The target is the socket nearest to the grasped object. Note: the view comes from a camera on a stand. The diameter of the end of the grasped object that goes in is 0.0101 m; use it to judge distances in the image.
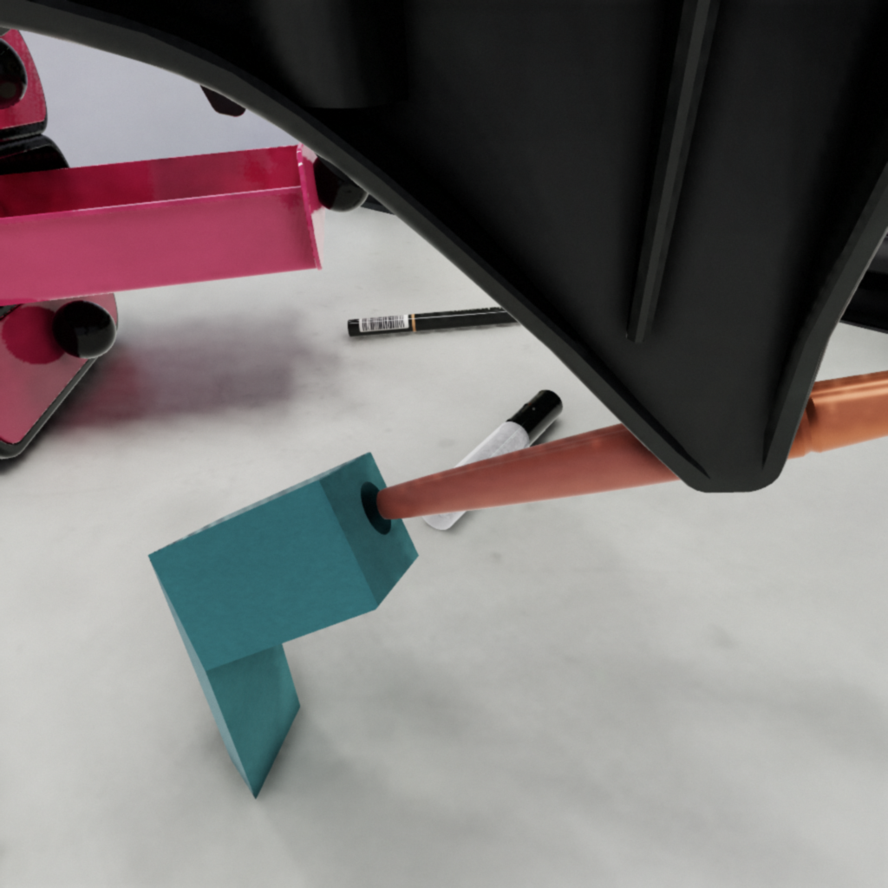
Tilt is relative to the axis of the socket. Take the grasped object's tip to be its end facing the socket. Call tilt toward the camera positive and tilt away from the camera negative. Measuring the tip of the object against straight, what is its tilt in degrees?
-4°
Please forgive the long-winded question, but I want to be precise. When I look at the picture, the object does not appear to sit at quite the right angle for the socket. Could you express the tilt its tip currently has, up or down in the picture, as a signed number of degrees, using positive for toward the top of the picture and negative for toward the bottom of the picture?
+10°
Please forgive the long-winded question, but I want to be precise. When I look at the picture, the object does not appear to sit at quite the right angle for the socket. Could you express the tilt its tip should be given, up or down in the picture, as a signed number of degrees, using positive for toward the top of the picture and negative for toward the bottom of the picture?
-10°
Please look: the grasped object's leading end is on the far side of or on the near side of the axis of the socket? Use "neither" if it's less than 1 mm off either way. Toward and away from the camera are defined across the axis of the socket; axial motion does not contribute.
neither
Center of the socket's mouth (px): (376, 507)
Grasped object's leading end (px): (379, 505)
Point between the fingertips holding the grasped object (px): (668, 450)
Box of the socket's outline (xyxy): [360, 481, 391, 534]
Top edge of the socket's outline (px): (365, 481)
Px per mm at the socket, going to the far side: 2.0
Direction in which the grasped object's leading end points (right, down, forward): [-0.91, 0.21, 0.36]
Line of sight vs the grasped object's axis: 62 degrees
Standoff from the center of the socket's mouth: 1 mm
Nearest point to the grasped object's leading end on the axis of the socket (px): (379, 506)
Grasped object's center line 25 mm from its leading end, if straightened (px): (490, 459)
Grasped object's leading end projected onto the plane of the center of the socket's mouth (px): (376, 506)
